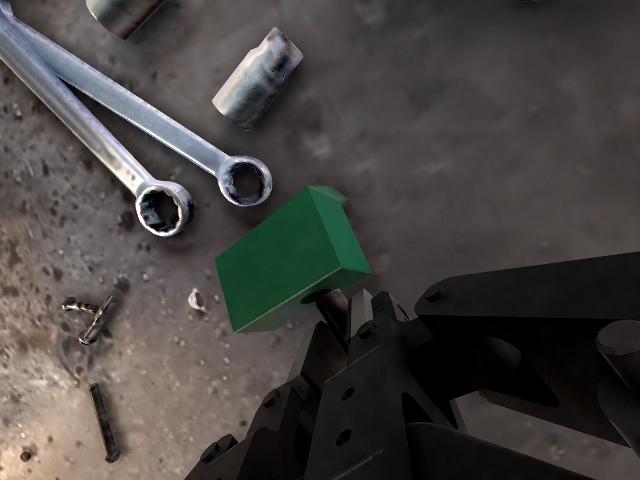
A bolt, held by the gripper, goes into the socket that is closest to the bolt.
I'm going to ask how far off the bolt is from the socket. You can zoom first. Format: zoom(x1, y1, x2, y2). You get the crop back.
zoom(270, 270, 370, 370)
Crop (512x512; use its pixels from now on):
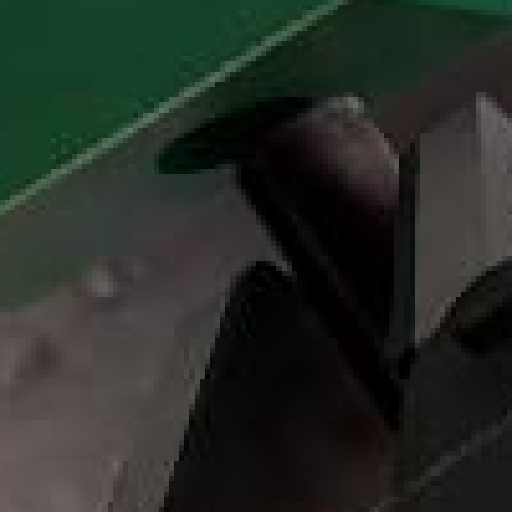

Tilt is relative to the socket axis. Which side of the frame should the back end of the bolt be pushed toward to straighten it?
Left

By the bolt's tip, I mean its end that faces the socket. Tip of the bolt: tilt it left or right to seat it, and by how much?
Right by 12°

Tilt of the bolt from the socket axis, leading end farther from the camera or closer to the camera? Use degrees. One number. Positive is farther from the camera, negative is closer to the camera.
2
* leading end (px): (294, 141)
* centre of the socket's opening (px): (235, 136)
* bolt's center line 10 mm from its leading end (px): (371, 254)
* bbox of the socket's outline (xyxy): [154, 96, 316, 174]
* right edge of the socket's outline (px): (317, 104)
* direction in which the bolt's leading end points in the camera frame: [-0.53, -0.73, 0.43]
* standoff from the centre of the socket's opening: 1.9 mm
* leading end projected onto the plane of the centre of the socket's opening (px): (285, 117)
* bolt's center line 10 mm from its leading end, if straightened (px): (344, 269)
